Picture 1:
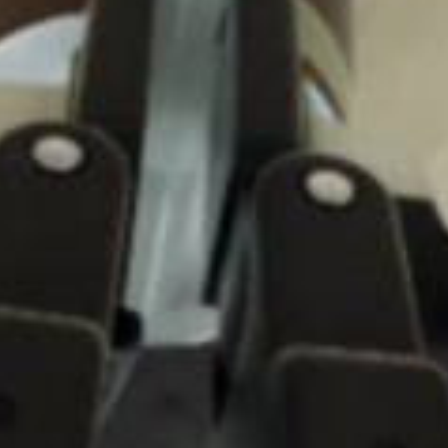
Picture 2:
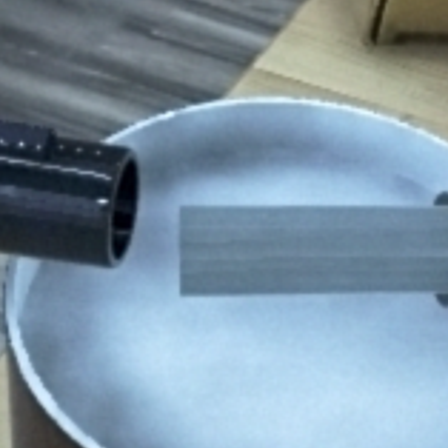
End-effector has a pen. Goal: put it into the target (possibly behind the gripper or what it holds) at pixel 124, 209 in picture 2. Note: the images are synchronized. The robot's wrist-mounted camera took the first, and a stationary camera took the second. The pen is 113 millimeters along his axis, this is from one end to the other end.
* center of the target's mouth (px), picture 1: (106,319)
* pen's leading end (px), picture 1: (143,289)
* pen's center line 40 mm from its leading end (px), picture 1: (182,56)
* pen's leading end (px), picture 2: (180,251)
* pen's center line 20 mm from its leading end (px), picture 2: (380,249)
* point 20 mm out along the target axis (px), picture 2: (322,238)
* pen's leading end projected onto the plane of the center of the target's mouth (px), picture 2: (116,242)
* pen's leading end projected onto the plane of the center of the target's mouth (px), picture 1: (129,318)
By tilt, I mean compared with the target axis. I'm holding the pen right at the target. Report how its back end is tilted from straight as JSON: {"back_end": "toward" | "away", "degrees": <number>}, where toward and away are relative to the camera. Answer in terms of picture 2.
{"back_end": "away", "degrees": 8}
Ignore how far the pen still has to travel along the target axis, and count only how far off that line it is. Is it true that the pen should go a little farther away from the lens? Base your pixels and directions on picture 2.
Yes
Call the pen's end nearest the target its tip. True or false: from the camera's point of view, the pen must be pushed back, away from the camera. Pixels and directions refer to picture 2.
True
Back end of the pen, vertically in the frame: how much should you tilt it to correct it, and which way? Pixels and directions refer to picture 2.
9°, down
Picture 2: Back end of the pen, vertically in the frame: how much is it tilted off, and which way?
9°, up
